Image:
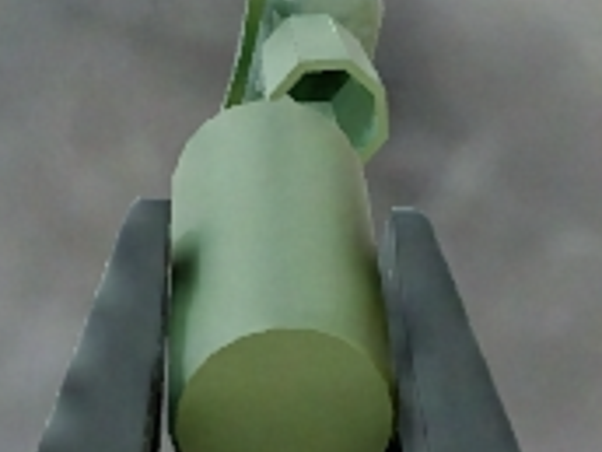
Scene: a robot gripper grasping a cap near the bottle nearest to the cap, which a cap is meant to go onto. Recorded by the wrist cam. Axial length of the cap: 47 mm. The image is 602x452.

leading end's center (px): (269, 188)
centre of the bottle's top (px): (327, 118)
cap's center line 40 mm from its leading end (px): (282, 378)
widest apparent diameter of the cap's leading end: 191 px
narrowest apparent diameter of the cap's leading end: 173 px
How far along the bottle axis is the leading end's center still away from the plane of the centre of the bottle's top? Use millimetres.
Can't tell exactly from nearly end-on: roughly 19 to 39 mm. A side view would settle it.
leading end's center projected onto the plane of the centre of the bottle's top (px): (264, 136)
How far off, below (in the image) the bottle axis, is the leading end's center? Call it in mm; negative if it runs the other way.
2.1
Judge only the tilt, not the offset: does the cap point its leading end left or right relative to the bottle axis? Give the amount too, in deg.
0°
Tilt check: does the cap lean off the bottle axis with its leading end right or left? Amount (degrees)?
0°
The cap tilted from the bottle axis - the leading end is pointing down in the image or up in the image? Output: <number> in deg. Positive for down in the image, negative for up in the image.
-9
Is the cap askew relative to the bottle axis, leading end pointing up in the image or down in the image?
up
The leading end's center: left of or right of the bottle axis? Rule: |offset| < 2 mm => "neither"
left
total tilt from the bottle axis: 9°
